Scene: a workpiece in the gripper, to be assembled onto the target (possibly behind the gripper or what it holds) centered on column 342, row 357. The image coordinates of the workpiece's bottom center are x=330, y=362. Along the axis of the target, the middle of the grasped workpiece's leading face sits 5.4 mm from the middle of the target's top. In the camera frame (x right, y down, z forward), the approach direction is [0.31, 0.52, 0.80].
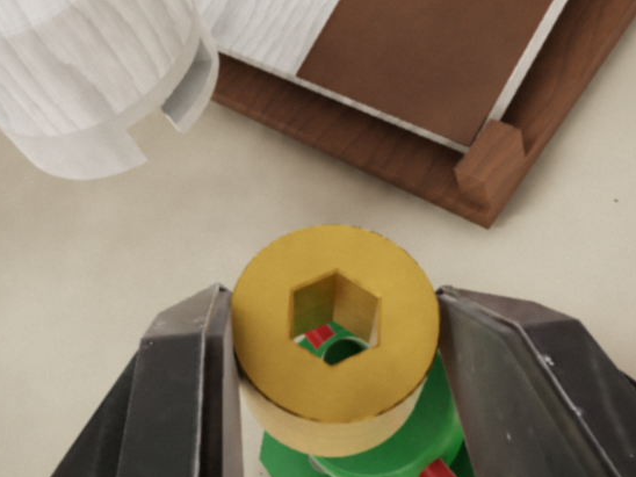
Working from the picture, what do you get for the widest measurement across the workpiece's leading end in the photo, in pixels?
186 px
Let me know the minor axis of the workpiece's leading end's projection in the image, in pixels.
178 px
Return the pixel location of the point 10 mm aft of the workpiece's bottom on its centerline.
x=332, y=337
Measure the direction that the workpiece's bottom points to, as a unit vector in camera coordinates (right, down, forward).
[0.00, 0.51, 0.86]
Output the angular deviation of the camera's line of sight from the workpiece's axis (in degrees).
19°
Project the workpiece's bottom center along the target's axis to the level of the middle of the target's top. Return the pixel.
x=340, y=376
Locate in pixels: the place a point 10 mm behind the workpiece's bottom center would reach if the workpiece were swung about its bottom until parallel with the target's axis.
x=308, y=335
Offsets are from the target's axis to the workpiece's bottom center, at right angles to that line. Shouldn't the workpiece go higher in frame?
Yes
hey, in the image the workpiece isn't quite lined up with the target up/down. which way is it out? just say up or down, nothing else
down
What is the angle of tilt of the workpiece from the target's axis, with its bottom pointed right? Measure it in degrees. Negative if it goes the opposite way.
-18
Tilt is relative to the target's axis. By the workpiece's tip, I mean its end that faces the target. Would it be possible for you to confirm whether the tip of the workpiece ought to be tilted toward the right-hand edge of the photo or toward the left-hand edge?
It ought to be tilted toward the right-hand edge.
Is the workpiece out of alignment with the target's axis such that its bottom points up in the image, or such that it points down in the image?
Up
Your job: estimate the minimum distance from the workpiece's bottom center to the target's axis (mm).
2.8 mm
